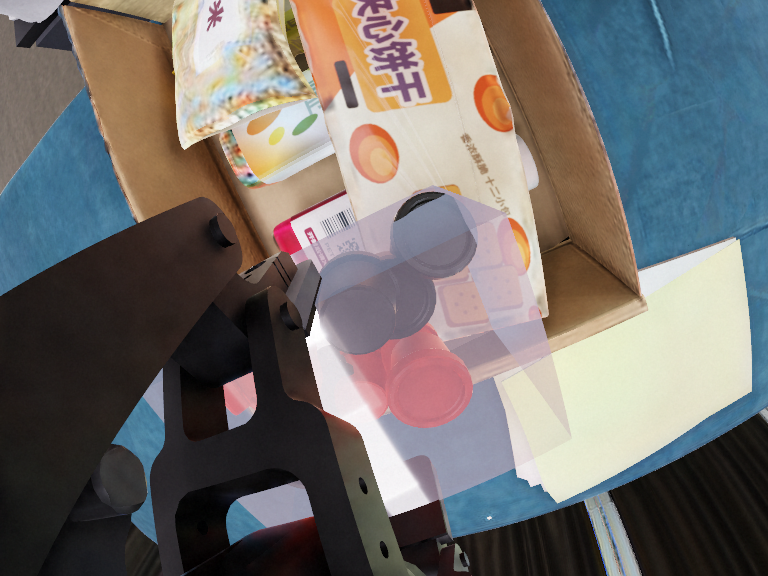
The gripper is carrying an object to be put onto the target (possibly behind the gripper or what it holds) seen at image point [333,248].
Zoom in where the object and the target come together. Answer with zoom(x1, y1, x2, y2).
zoom(90, 50, 560, 520)
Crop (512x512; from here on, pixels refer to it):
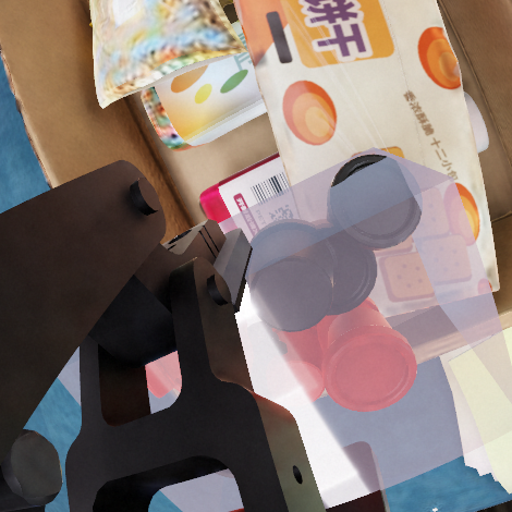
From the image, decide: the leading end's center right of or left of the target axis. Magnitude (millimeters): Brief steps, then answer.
Leading end at [296, 285], target at [264, 216]
Gap along the axis ≈ 76.2 mm
Pushed straight on, it lands at [316, 234]
Its miss has a component of 51.9 px right
Scale that way ≈ 1.64 px/mm
Offset = 51.9 / 1.64 = 31.6 mm
Answer: Right, 31.6 mm
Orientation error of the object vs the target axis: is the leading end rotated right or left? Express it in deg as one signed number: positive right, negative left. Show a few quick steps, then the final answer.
Leading end at [296, 285]
50 mm back along its center line: [299, 346]
If it were straight, that would be at [271, 347]
The difference has a component of 27.8 px right
At about 3.07 px/mm, that's 27.8 / 3.07 = 9.1 mm
Its back end leans asin(9.1 / 50) = 10° that way, so its leading end points left
Answer: -10
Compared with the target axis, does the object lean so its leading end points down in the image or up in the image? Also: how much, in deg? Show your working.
Leading end at [296, 285]
50 mm back along its center line: [299, 346]
If it were straight, that would be at [271, 347]
The difference has a component of 1.9 px up in the image
At about 2.62 px/mm, that's 1.9 / 2.62 = 0.7 mm
Its back end leans asin(0.7 / 50) = 1° that way, so its leading end points down in the image
Answer: Down, 1°
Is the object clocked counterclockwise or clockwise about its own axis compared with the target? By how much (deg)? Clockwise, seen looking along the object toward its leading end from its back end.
Counterclockwise, 1°
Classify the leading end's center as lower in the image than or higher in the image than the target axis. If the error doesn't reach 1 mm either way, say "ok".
Lower
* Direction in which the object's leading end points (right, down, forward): [-0.07, -0.33, 0.94]
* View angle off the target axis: 20°
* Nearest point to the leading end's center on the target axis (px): [224, 259]
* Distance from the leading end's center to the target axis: 33.3 mm
